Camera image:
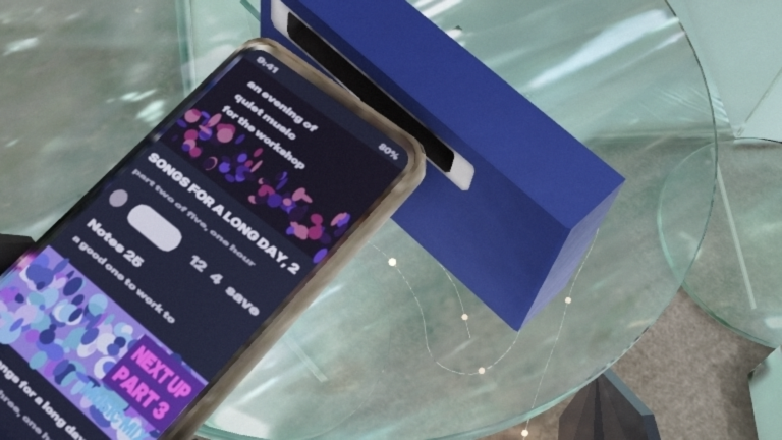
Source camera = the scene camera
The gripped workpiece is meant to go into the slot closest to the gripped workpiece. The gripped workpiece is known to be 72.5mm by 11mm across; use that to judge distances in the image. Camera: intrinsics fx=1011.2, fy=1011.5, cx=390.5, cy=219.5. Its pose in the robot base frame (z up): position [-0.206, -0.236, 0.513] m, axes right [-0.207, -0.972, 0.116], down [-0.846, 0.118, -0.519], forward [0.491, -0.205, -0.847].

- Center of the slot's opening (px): (366, 91)
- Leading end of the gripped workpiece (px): (345, 95)
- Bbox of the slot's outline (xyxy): [286, 10, 455, 175]
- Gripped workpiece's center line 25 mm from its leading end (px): (291, 151)
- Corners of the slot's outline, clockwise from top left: (287, 10), (455, 153), (448, 175), (286, 35)
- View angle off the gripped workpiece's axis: 69°
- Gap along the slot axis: 6.0 mm
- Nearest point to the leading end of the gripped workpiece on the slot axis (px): (353, 101)
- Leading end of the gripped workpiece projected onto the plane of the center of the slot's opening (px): (359, 86)
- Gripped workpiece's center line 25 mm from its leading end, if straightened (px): (285, 138)
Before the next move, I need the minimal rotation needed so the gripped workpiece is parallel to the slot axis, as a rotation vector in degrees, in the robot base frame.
[9, 6, -5]
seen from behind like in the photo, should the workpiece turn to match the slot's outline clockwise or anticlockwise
clockwise
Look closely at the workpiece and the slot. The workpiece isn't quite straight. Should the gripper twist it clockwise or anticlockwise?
clockwise
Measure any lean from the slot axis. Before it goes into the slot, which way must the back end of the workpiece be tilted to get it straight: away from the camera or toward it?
The back end must be tilted 7° toward the camera.
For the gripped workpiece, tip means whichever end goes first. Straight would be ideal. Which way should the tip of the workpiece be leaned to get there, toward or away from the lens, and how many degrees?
Away from the lens, 7°
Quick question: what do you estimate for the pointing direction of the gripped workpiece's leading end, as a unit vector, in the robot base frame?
[0.61, -0.77, 0.19]
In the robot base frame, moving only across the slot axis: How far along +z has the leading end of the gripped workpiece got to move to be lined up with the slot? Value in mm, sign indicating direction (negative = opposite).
0.5
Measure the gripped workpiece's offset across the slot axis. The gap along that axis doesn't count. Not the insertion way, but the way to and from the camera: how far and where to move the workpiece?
2.0 mm closer to the camera
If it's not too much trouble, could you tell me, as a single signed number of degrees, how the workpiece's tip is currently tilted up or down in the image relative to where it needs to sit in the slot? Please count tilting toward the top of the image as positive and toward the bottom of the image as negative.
+10°
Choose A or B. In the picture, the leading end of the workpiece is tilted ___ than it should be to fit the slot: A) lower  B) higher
B
